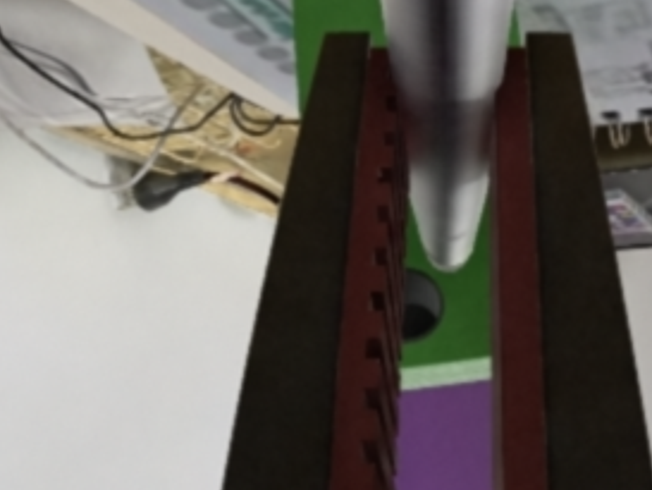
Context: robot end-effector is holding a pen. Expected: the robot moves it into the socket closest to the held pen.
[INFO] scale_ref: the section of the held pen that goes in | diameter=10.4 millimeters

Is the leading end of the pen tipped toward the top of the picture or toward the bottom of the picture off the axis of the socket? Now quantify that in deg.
1° down

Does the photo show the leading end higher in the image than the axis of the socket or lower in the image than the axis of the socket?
Higher

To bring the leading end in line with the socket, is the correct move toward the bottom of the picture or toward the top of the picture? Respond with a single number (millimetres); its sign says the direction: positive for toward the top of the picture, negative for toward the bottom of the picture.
-7

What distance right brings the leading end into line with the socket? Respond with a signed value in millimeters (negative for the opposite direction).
-8

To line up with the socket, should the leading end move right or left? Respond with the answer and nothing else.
Left
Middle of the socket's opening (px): (405, 305)
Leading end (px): (448, 252)
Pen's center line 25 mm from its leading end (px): (447, 212)
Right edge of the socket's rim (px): (439, 305)
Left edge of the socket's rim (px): (371, 304)
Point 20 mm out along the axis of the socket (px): (401, 286)
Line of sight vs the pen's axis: 14°

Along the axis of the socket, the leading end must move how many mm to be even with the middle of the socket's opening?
Hard to tell when looking along the axis: roughly 11 to 29 mm. A look from the side would settle it.
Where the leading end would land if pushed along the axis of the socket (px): (447, 268)
